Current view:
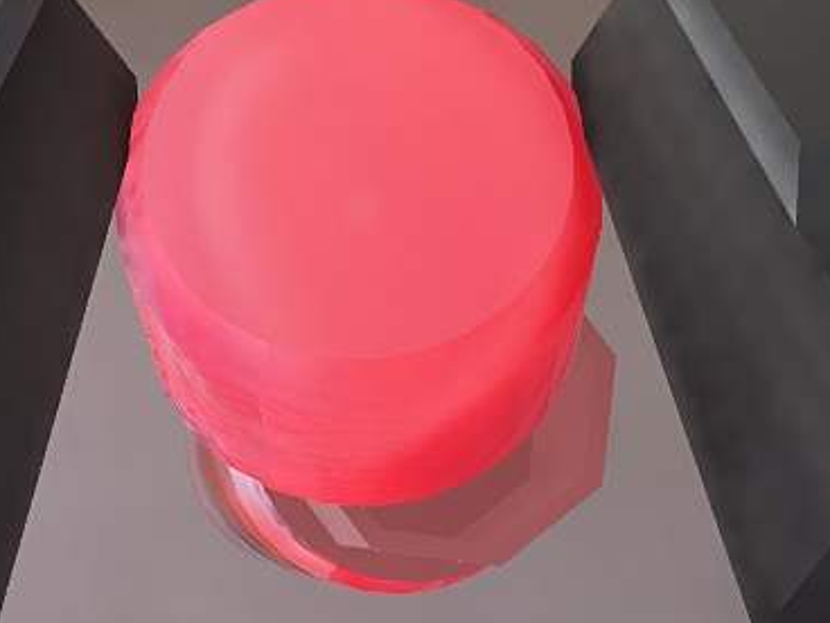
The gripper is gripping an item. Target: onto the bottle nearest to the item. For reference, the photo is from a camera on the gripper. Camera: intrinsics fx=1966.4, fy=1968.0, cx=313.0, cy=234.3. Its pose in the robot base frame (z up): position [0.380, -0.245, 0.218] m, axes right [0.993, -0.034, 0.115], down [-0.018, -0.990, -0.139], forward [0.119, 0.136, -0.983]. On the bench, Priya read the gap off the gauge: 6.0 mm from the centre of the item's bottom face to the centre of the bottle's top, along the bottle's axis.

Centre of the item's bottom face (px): x=361, y=300
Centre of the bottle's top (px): x=455, y=398
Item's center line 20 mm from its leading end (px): x=356, y=155
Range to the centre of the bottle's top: 13.8 cm
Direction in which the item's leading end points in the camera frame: [0.04, 0.45, 0.89]
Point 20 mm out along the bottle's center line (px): x=518, y=378
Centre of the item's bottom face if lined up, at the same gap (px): x=472, y=393
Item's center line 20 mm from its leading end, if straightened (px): x=411, y=262
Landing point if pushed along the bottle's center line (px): x=349, y=309
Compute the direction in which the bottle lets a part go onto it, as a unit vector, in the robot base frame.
[0.00, 0.00, -1.00]
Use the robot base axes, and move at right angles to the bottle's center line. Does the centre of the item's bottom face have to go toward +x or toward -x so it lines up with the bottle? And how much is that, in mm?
+x, 7 mm
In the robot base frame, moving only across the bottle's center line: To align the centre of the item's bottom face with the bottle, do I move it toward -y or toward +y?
-y
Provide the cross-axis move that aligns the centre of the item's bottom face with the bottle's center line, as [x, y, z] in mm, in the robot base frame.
[7.2, -6.4, 0.0]
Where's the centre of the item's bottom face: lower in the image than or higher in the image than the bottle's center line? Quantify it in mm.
Higher, 6 mm
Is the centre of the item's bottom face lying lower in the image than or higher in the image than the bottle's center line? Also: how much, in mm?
Higher, 6 mm
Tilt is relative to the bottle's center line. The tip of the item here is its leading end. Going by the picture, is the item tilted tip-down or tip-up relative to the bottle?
tip-down
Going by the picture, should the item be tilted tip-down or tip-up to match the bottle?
tip-up
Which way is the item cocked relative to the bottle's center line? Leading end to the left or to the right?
Right
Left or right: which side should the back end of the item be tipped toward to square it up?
Right
